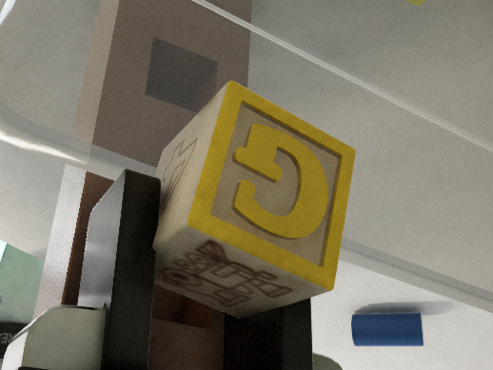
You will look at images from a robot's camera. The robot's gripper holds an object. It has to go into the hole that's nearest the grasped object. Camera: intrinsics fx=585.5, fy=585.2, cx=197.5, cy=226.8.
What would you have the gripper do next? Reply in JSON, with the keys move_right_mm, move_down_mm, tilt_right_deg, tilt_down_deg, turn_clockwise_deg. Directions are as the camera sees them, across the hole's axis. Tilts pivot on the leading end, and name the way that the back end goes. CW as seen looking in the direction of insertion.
{"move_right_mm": -1.3, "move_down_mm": -1.0, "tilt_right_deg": -1, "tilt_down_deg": -4, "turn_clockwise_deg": -9}
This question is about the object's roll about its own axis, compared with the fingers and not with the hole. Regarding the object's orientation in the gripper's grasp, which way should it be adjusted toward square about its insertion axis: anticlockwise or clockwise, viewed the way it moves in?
Anticlockwise
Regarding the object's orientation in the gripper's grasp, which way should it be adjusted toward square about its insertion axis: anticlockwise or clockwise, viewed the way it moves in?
Anticlockwise
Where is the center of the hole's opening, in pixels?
x=161, y=258
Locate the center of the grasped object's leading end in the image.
x=202, y=233
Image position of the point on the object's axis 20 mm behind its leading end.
x=250, y=203
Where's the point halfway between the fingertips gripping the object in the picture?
x=199, y=215
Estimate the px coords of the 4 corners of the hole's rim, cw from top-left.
x=113, y=187, x=219, y=218, x=211, y=330, x=93, y=305
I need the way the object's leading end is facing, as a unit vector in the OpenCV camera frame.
[-0.44, 0.29, 0.85]
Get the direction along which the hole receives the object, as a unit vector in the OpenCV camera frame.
[-0.42, 0.36, 0.83]
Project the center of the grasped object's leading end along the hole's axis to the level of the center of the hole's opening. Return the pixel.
x=166, y=263
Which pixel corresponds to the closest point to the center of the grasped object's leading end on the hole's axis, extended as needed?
x=196, y=228
